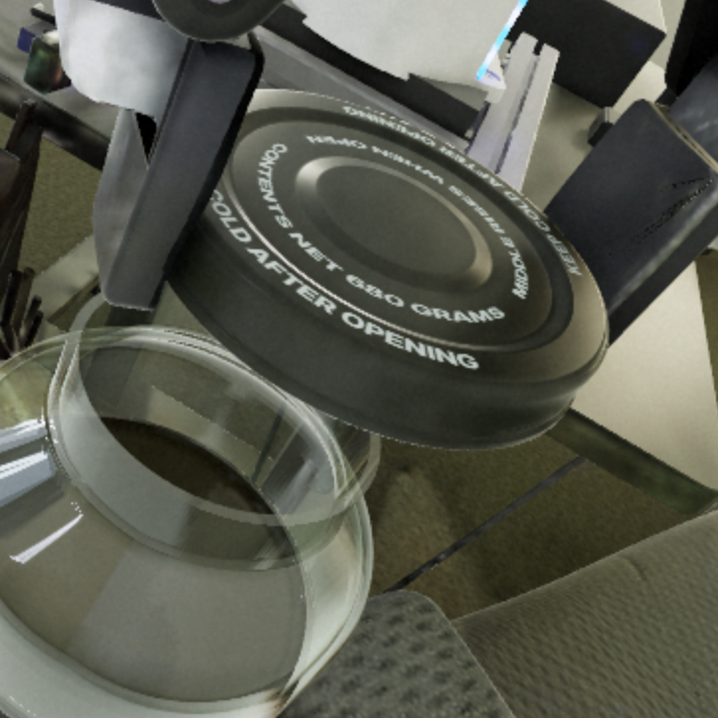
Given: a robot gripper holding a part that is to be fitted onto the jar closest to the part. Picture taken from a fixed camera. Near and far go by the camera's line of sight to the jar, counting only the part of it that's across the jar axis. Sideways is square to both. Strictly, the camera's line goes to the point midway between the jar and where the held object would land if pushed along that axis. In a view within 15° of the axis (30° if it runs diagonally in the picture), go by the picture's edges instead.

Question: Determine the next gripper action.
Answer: Tilt the part's tail end 2 degrees away from the camera, pivoting on its leading end. Shift the part 9.3 mm left and 4.7 mm away from the camera. Then slide it straight on.

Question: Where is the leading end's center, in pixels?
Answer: (364, 270)

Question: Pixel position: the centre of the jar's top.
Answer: (230, 385)

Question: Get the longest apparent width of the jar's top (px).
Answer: 340

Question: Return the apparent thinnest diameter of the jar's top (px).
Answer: 216

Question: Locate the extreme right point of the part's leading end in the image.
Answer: (573, 383)

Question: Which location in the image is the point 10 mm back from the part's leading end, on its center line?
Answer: (398, 215)

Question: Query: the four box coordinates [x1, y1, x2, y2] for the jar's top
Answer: [65, 276, 381, 524]

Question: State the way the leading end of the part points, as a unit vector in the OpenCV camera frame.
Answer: [-0.32, 0.66, 0.68]

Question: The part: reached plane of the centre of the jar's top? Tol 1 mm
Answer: No

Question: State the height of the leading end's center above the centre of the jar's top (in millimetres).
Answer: 35.3

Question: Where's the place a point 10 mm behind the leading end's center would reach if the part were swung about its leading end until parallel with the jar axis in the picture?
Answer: (399, 214)

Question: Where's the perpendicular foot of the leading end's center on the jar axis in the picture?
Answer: (318, 227)

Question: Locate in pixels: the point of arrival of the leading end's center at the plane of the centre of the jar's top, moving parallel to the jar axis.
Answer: (267, 426)
